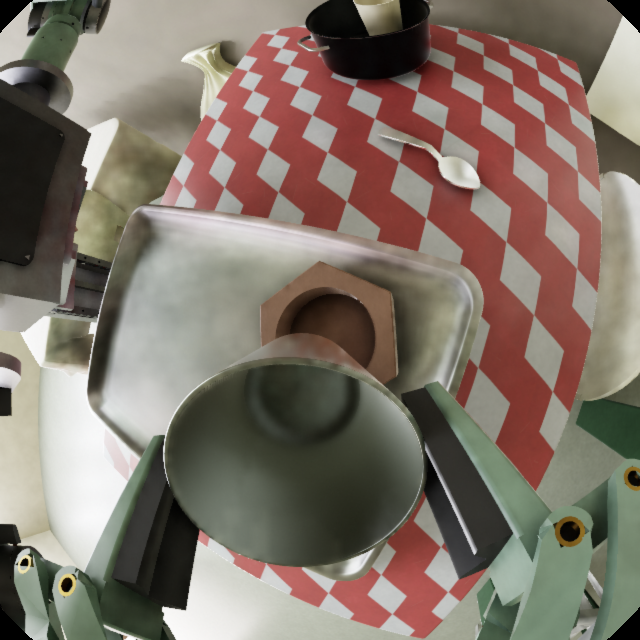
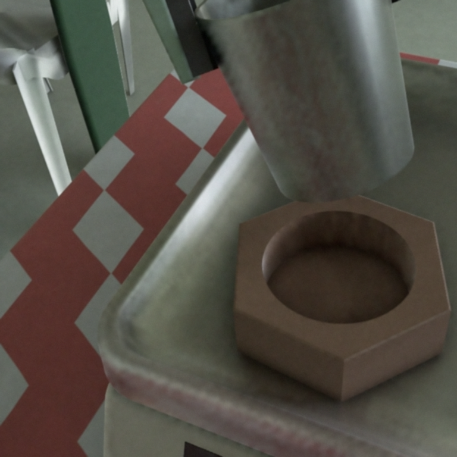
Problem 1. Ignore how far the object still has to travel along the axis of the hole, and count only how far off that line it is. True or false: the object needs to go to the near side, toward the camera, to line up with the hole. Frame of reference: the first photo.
True
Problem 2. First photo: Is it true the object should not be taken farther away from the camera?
Yes
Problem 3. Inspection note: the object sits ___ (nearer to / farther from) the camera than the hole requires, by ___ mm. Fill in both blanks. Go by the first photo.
Farther from, 4 mm
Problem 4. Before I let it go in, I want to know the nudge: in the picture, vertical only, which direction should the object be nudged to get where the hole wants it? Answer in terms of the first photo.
Up
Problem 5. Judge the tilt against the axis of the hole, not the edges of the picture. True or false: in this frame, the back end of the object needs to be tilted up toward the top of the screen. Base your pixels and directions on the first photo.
True
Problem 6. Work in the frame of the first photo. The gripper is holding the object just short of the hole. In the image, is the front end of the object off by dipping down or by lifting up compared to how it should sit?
up
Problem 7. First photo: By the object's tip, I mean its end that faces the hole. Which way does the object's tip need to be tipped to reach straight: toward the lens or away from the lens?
Toward the lens, by 17°.
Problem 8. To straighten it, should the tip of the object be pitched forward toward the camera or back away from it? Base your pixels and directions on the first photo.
The tip should be pitched forward toward the camera.
